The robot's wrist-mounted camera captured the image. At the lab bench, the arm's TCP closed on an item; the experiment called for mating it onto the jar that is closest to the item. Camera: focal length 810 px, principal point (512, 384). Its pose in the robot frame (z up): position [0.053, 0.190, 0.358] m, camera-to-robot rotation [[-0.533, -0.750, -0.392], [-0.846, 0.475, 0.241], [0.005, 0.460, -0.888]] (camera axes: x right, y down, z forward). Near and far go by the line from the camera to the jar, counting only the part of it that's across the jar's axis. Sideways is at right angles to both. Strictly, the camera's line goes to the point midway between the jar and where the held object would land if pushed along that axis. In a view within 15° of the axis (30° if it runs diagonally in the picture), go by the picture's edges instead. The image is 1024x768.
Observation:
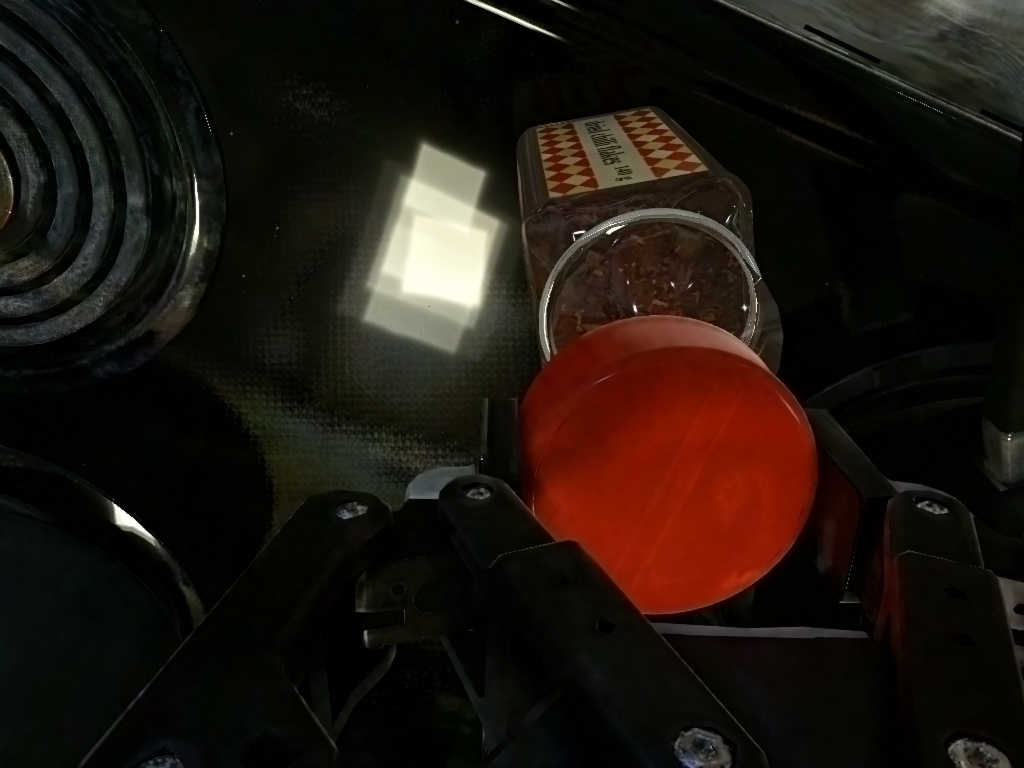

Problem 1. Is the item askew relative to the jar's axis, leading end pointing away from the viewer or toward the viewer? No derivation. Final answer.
away

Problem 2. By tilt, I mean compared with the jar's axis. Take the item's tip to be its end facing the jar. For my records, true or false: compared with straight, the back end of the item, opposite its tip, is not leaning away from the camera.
True

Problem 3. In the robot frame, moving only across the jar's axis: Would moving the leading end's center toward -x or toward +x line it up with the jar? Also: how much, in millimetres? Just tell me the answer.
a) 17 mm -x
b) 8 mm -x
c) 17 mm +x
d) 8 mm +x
d

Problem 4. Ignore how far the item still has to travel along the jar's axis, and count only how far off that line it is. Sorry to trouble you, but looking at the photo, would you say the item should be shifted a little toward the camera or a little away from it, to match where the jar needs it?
toward

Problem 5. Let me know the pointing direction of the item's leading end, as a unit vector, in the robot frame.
[-0.07, 0.10, -0.99]

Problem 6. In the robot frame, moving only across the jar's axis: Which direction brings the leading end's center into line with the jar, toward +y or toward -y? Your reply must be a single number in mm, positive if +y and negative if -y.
-11

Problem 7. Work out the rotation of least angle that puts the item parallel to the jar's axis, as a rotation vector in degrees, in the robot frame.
[-6, -4, 0]
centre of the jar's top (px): (666, 356)
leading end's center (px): (647, 443)
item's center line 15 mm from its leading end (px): (663, 476)
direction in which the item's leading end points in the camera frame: [-0.05, -0.35, 0.93]
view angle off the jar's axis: 28°

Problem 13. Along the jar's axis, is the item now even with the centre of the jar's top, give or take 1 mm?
no
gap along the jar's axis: 16 mm
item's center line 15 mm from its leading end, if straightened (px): (659, 484)
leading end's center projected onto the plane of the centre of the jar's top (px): (636, 406)
